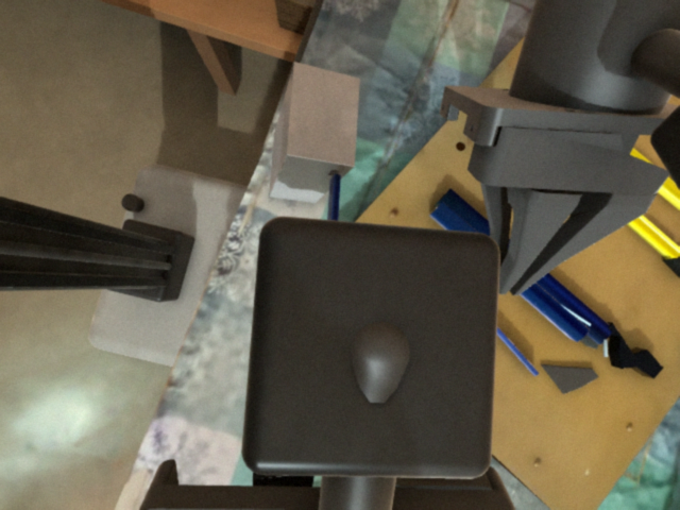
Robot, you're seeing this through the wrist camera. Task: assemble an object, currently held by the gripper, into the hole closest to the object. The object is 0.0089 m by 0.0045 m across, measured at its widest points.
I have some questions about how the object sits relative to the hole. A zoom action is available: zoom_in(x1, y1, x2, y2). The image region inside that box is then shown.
zoom_in(290, 150, 400, 260)
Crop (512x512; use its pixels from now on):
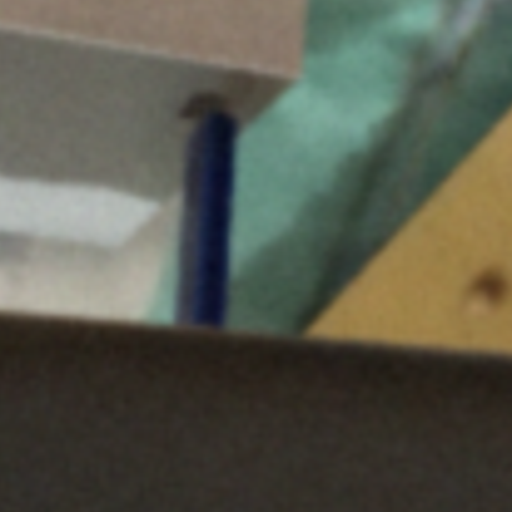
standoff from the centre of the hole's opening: 1.9 mm
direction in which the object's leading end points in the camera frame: [0.05, -0.97, 0.25]

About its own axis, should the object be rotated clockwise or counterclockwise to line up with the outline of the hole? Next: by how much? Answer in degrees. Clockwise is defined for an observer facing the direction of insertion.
Unclear from this view: probably between 4.0 degrees clockwise and 32.0 degrees counterclockwise. A closer look or another angle would help.
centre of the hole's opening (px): (211, 107)
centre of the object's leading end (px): (212, 126)
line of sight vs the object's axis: 62.9 degrees

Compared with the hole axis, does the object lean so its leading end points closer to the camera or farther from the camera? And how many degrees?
farther, 9.1 degrees
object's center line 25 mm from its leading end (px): (201, 295)

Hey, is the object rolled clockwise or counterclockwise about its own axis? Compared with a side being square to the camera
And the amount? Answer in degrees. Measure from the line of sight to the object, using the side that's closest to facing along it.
Hard to tell from this view: somewhere between 25.0 degrees clockwise and 11.0 degrees counterclockwise. I'd look again from closer, or from another side.
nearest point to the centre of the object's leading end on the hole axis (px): (210, 121)
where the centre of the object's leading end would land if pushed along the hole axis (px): (213, 112)
